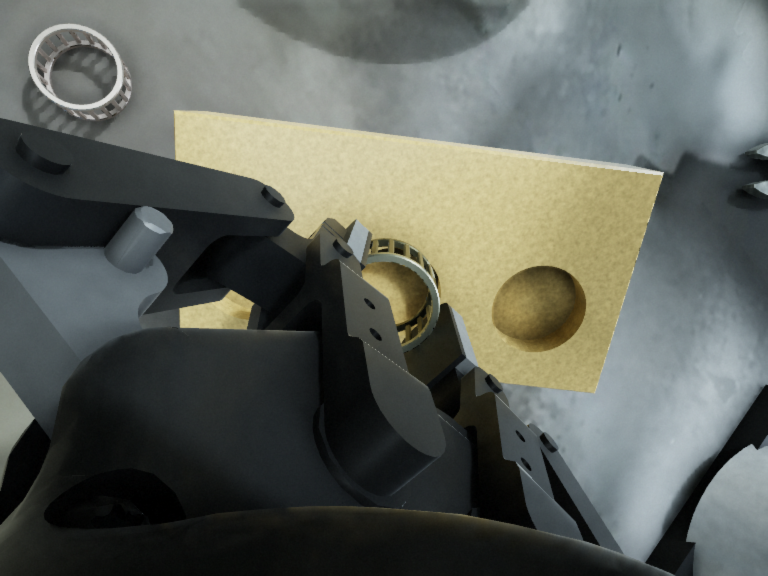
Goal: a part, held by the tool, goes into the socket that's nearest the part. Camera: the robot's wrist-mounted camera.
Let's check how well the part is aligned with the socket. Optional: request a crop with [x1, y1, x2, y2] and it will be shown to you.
[230, 110, 490, 370]
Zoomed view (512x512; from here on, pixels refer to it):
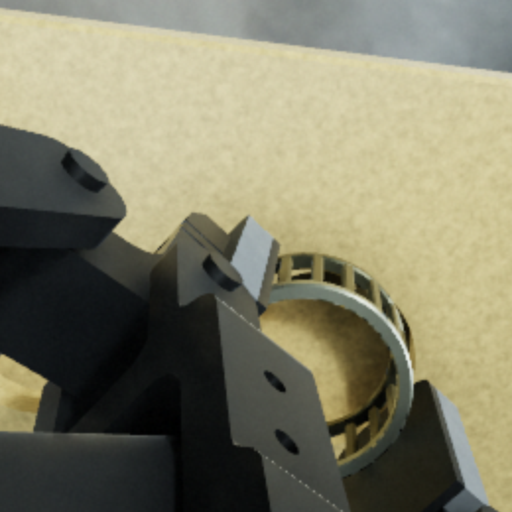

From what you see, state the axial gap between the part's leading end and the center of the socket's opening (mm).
16 mm

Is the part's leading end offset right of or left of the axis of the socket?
Left

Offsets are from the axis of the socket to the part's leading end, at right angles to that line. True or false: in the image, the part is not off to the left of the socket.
False

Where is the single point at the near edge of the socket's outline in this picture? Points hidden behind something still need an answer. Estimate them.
(323, 271)

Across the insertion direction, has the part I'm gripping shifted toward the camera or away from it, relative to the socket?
It has shifted toward the camera.

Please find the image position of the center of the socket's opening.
(322, 361)

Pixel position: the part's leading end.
(306, 347)

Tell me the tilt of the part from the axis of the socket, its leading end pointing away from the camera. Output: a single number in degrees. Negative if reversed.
-1.2

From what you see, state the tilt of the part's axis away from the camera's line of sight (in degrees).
20.9°

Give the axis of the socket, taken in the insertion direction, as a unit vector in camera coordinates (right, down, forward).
[0.01, -0.34, 0.94]

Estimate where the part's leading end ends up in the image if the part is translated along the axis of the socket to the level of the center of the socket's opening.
(307, 317)

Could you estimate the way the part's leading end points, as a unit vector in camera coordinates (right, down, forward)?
[0.03, -0.36, 0.93]

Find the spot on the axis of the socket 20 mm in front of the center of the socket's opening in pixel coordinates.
(323, 402)
